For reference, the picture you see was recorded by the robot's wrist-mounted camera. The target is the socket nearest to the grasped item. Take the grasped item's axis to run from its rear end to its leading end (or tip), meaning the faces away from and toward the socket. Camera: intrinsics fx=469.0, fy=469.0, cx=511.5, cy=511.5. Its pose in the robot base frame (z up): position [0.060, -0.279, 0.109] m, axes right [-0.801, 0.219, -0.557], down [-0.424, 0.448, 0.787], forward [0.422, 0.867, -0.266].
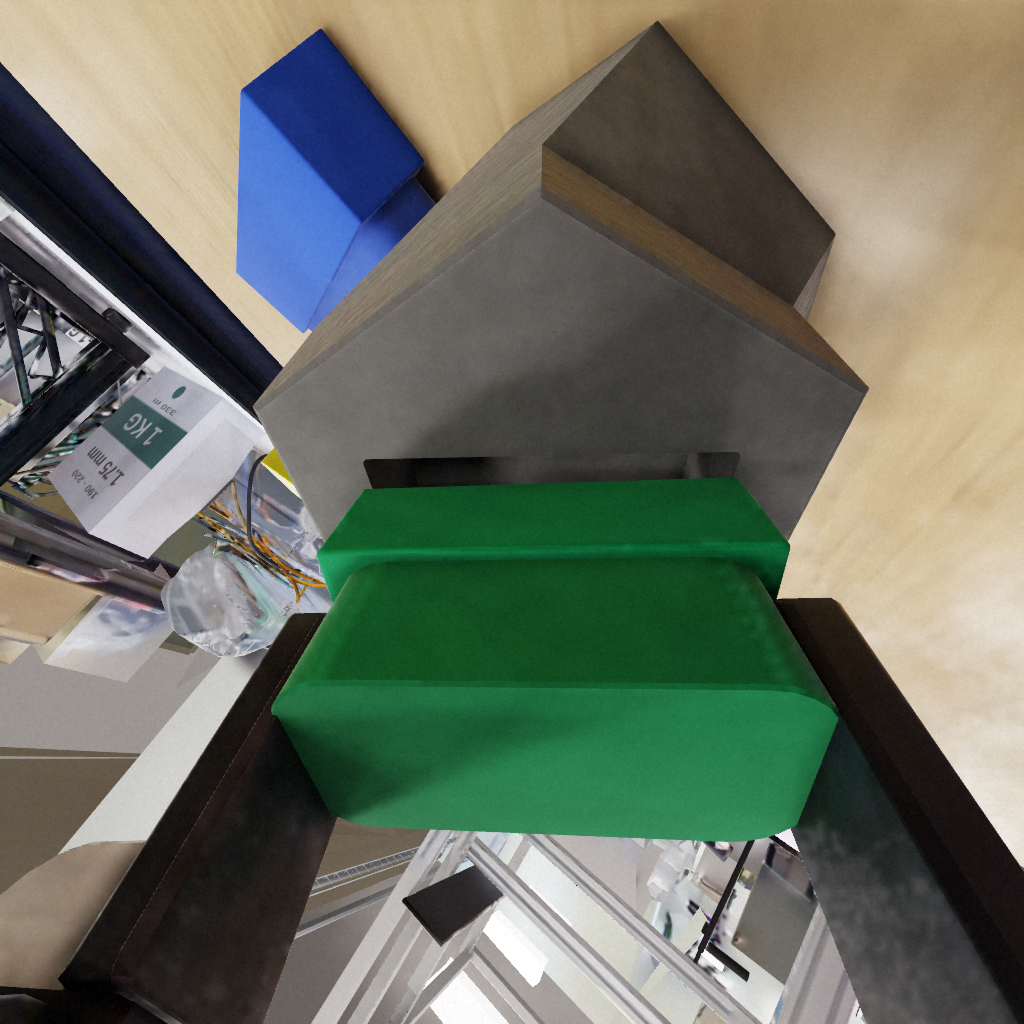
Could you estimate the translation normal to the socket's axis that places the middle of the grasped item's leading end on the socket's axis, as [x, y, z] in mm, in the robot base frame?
[-0.1, 0.4, 0.1]
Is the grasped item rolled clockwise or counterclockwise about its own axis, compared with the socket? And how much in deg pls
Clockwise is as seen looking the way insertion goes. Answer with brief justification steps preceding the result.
Across its leading end, its midline runs from [379, 561] to [726, 556]
Matched to the socket, that would run from [379, 558] to [725, 559]
So it's rolled about 1° counterclockwise
Final answer: Counterclockwise, 1°
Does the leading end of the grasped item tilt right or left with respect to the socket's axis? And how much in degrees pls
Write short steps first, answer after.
Leading end at [546, 559]
30 mm back along its center line: [544, 697]
If it were straight, that would be at [547, 728]
The difference has a component of 2.4 px left
At about 7.55 px/mm, that's 2.4 / 7.55 = 0.3 mm
Its rear end leans asin(0.3 / 30) = 1° that way, so its leading end points right
Final answer: Right, 1°
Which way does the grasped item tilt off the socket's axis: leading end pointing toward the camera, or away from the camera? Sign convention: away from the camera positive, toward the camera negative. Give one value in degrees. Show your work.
If it were straight, the grasped item would be seen about 51° from end-on
It's seen about 36° from end-on
Its rear end leans 51 - 36 = 15° toward the camera, so its leading end points away from the camera
Final answer: 15
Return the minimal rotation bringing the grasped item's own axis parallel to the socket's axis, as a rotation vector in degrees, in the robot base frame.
[-12, 2, -8]
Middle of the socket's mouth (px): [546, 522]
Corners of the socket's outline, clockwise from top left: [361, 459], [742, 451], [698, 574], [404, 574]
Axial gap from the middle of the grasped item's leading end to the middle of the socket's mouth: 9.6 mm
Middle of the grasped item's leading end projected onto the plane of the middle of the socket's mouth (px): [546, 521]
